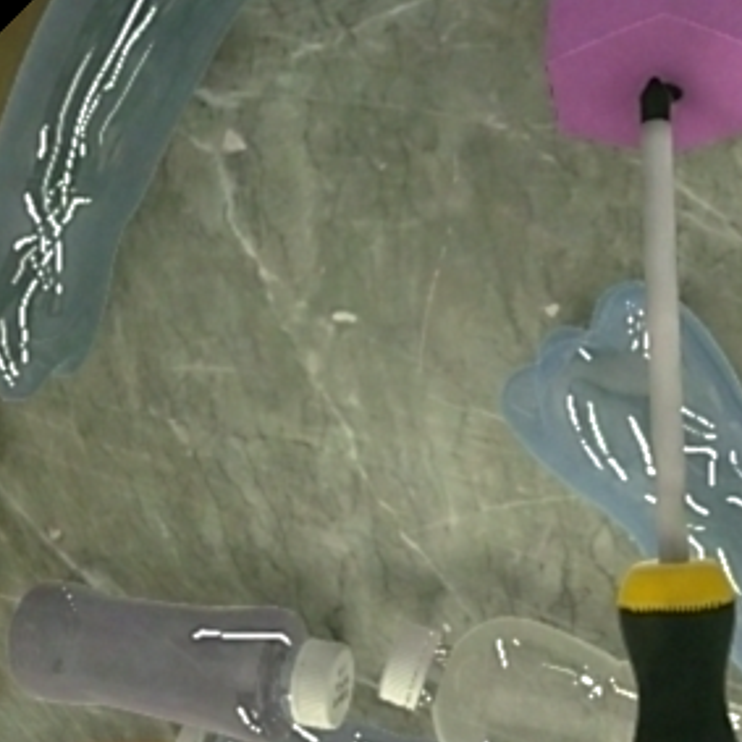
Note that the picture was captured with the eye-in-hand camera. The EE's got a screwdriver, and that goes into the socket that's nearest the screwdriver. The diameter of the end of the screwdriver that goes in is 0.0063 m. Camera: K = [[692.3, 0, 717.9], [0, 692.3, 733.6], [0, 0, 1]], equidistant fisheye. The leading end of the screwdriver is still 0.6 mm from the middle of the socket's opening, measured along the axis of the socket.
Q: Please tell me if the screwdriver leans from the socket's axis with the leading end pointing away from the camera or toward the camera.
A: toward
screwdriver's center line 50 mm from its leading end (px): (661, 304)
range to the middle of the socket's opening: 15.7 cm
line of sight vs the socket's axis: 50 deg
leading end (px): (654, 78)
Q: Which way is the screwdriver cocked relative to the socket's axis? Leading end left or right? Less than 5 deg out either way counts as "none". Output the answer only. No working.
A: none
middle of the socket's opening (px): (662, 94)
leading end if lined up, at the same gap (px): (662, 96)
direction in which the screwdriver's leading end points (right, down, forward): [-0.04, -0.93, -0.37]
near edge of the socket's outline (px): (662, 83)
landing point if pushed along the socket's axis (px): (654, 76)
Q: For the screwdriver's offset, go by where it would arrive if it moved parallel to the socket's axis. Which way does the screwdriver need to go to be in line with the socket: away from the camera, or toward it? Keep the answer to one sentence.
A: It needs to go away from the camera.
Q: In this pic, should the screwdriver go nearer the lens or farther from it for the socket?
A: Farther
